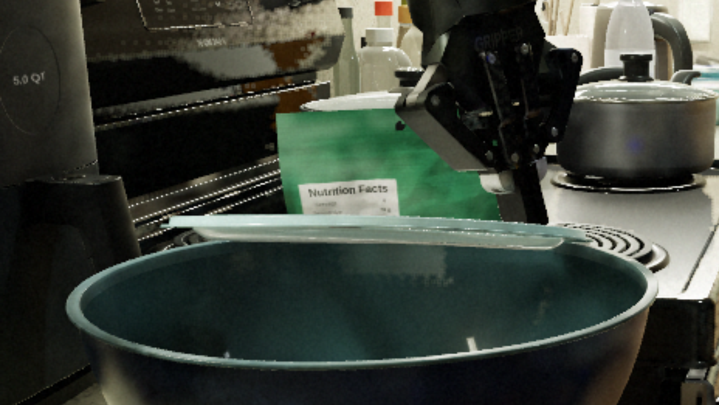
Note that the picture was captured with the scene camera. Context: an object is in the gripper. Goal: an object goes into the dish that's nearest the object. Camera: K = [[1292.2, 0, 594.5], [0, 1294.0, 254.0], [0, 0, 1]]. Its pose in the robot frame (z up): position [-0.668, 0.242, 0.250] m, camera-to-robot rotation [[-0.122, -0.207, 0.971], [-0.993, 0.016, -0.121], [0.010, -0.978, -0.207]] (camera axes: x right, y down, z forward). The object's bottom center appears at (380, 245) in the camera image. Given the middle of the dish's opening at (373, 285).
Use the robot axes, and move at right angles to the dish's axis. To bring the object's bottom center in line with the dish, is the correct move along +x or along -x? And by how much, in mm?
Can't tell exactly from this view: probably between 22.0 mm -x and 7.0 mm -x. I'd look again from closer, or from another side.

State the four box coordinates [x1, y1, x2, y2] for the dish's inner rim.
[81, 232, 646, 364]

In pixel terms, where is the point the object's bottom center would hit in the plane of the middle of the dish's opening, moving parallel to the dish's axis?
(381, 278)

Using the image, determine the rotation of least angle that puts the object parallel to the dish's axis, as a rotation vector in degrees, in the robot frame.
[-3, -11, 0]

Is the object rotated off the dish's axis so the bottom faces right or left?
Left

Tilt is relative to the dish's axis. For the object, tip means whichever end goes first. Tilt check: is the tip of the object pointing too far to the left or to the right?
left

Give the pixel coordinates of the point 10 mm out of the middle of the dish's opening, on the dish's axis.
(373, 266)

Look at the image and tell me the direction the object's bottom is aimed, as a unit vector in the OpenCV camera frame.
[-0.03, 1.00, 0.01]

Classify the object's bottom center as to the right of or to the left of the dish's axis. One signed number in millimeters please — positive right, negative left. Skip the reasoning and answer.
+3.8

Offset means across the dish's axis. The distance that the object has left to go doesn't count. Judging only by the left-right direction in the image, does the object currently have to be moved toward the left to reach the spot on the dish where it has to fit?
Yes

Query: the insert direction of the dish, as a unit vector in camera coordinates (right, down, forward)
[-0.01, 0.98, 0.21]

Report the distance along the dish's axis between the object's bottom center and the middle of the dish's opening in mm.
17.6 mm

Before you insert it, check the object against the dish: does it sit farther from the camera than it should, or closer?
Farther

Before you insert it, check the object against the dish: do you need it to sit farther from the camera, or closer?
Closer

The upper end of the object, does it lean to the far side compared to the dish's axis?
Yes

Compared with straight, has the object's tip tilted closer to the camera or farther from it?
Closer to the camera.

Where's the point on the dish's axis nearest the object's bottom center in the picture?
(373, 252)

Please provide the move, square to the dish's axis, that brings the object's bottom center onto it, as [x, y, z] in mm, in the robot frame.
[-16.4, 3.0, 0.0]
